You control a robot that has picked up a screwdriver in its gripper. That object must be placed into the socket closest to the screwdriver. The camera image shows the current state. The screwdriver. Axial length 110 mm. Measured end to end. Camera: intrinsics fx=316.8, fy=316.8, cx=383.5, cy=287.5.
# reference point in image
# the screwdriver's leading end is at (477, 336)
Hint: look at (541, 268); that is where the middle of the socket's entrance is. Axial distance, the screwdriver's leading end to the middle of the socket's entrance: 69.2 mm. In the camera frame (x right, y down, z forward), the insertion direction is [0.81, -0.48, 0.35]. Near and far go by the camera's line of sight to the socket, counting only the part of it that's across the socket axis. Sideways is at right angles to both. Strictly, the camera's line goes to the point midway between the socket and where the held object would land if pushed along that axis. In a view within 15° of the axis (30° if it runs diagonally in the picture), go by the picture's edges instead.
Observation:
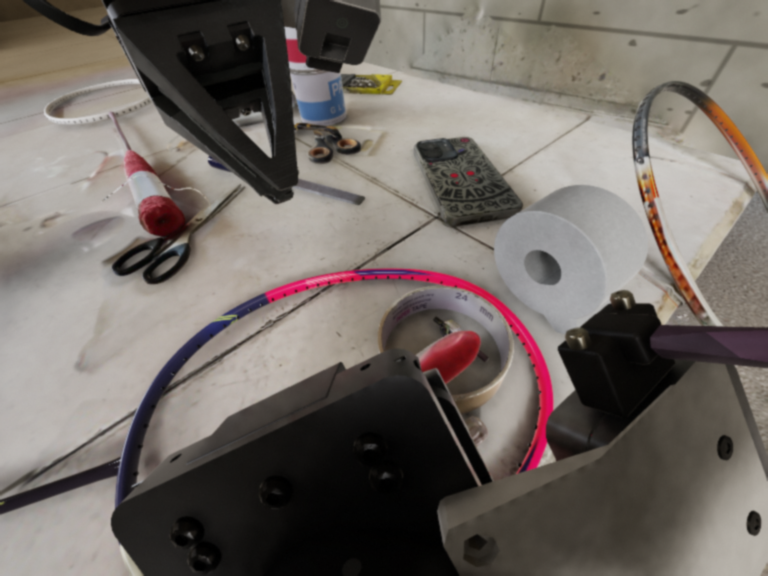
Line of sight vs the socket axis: 46°
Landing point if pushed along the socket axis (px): (554, 277)

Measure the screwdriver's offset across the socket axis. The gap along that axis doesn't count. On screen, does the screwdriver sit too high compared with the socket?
No

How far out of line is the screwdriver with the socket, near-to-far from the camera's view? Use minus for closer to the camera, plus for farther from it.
-2.7 mm

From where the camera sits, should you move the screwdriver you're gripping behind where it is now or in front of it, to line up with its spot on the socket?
Behind

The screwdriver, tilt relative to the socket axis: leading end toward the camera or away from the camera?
Toward

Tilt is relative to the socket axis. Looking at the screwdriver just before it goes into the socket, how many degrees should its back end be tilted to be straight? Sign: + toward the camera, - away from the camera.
+3°
